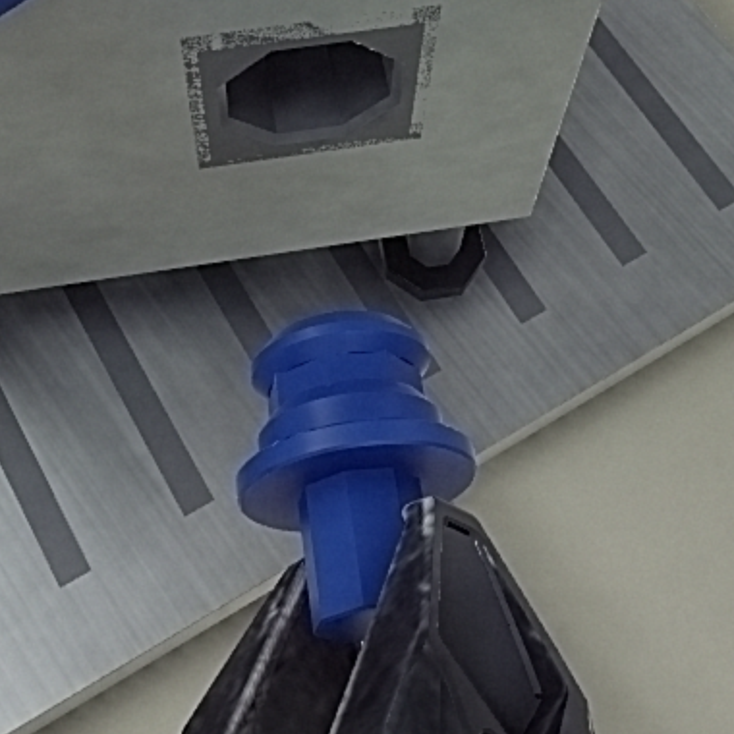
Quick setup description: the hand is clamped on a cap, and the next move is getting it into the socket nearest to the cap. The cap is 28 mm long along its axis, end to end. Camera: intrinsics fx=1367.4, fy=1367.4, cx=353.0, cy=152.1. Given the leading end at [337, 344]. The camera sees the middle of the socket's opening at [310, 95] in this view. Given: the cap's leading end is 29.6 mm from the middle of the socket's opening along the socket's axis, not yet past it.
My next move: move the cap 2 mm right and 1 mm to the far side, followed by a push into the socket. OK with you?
Not yet. Swing the cap's rear end 6° to the far side, pivoting on its leading end. Then make that move, and guide it straight in.
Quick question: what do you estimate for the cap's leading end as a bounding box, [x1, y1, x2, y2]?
[253, 303, 420, 381]
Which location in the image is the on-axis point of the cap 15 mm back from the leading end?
[357, 486]
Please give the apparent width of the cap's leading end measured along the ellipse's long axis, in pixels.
169
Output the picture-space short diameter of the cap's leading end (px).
74
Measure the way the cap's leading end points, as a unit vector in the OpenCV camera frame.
[-0.14, -0.82, 0.55]
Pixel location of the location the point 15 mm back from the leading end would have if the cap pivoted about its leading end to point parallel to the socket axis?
[363, 490]
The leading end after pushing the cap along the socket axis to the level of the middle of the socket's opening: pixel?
[292, 95]
